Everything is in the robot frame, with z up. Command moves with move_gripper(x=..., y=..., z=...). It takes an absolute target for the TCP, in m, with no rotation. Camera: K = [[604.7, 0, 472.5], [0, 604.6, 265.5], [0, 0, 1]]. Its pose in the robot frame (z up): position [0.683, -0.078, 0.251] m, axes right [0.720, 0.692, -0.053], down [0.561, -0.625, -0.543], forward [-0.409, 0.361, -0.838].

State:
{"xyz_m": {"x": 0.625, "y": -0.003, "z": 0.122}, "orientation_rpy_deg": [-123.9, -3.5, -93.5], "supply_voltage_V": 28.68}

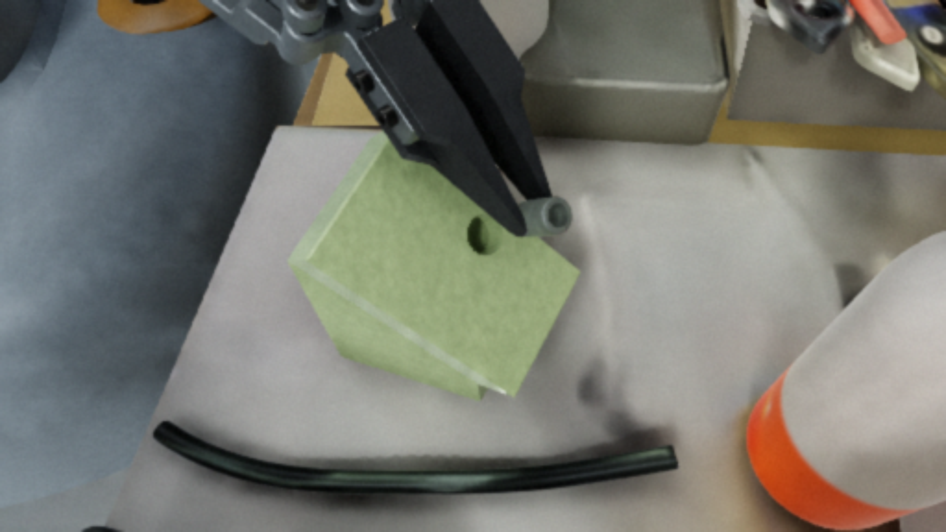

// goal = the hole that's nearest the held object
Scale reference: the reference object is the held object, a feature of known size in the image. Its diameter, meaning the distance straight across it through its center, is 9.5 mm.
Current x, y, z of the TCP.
{"x": 0.625, "y": -0.003, "z": 0.122}
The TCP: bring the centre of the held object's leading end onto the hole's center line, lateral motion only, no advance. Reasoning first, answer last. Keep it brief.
Now at {"x": 0.625, "y": -0.003, "z": 0.122}
Move by {"x": 0.001, "y": -0.003, "z": -0.001}
x: 0.625 + 0.001 = 0.626
y: -0.003 - 0.003 = -0.006
z: 0.122 - 0.001 = 0.121
Final answer: move_gripper(x=0.626, y=-0.006, z=0.121)
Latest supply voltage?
28.68 V
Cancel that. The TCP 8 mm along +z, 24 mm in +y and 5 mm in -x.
move_gripper(x=0.620, y=0.021, z=0.130)
